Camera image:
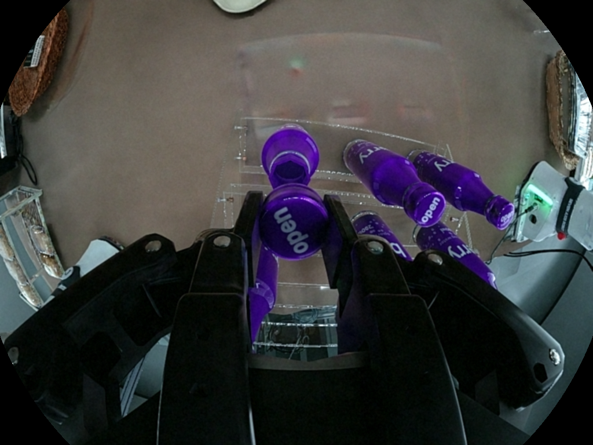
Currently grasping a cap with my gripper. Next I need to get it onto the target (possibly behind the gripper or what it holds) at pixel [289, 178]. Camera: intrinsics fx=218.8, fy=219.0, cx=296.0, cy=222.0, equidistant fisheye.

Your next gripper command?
Swing the cap's rear end 7° farther from the camera, pivoting on its leading end. Shift the cap 1.9 mm left and 7.4 mm closer to the camera. Then guide it straight on.
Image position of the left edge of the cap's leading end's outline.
(260, 215)
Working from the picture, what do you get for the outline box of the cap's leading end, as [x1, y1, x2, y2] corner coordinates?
[261, 183, 325, 244]
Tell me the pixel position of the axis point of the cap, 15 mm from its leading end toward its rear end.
(294, 227)
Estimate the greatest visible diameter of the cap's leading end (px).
65 px
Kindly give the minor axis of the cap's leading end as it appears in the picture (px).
61 px
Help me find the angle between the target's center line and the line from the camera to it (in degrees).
17°
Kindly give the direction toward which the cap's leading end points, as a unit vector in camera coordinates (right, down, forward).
[-0.04, -0.36, 0.93]
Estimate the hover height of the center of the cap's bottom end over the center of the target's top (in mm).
32.2 mm
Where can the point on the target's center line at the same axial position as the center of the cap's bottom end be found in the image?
(289, 199)
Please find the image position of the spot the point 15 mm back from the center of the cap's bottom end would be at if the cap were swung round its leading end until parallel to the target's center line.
(293, 232)
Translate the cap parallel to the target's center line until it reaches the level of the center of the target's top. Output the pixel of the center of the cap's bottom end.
(292, 190)
